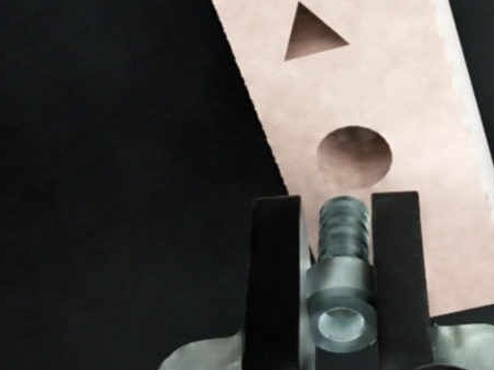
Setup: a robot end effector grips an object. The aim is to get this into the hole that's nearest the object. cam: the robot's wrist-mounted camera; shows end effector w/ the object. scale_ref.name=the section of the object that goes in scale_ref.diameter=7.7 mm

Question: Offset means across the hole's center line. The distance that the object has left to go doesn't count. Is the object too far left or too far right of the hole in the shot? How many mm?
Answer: Left, 1.5 mm
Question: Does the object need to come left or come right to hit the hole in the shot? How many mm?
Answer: Right, 1.5 mm
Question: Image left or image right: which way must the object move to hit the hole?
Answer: Image right
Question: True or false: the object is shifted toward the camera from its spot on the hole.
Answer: True
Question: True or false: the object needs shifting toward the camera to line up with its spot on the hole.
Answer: False
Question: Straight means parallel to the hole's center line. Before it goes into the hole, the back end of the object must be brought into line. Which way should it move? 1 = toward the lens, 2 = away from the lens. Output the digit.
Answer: 1
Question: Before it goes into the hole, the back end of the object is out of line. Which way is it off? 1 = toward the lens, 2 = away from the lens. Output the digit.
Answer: 2
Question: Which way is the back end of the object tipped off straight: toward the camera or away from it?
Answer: The back end is tipped away from the camera.
